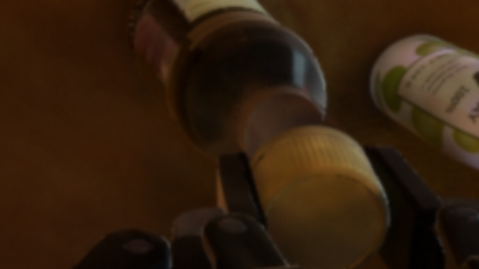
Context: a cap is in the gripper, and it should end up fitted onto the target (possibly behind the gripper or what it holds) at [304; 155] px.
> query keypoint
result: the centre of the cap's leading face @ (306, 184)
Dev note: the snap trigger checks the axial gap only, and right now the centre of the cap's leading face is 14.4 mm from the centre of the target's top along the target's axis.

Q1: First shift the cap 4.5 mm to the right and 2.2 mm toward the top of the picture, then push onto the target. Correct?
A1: Not yet. Swing the cap's rear end 9° to the right and 7° toward the top of the picture, pivoting on its leading end. Then make that move, and slide it straight on.
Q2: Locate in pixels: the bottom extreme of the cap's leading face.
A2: (301, 238)
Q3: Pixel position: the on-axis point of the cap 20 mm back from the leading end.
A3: (322, 228)
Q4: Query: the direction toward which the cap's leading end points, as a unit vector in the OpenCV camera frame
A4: [-0.02, -0.44, 0.90]
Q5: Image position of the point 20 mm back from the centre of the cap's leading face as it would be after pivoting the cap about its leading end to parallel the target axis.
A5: (336, 218)
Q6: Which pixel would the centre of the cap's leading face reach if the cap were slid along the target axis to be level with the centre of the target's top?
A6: (288, 163)
